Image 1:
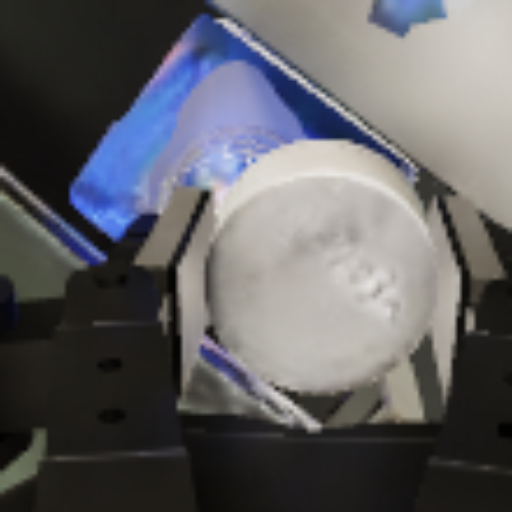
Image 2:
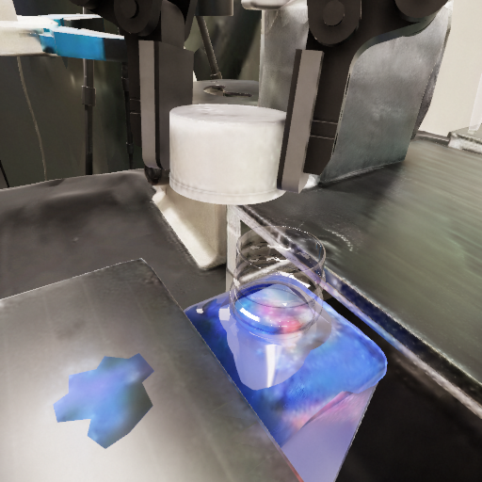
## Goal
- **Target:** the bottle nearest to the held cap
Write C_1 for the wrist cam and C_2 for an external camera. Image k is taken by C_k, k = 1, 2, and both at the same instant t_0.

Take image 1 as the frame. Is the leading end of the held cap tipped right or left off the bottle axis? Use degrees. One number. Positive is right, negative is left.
0
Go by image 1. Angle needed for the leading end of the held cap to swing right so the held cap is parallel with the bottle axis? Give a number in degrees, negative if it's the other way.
0
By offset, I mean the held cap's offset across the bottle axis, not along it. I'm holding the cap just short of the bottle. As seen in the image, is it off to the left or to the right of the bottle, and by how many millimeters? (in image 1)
To the right, 20 mm
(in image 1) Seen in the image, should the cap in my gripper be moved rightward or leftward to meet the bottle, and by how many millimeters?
Leftward, 20 mm
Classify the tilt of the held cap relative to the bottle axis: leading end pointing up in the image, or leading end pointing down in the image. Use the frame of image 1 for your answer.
up
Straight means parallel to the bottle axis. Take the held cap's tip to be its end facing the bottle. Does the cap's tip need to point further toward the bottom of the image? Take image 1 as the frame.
Yes
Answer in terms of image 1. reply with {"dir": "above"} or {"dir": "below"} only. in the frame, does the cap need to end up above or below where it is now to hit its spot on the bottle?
{"dir": "below"}
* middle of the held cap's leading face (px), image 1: (321,245)
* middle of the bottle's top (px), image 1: (229,229)
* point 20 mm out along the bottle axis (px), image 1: (218,250)
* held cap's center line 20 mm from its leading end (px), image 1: (321,282)
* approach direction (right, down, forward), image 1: [0.03, -0.12, 0.99]
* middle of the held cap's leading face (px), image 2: (229,182)
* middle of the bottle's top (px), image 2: (280,246)
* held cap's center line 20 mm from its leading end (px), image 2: (231,123)
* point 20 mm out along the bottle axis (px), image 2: (285,198)
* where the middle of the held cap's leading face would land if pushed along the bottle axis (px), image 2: (228,238)
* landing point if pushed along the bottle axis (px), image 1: (322,220)
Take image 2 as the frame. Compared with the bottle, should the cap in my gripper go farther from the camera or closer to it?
It should go closer to the camera.
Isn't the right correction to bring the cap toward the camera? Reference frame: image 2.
Yes
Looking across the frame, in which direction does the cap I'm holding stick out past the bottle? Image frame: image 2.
To the left.
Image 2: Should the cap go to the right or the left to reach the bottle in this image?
The right
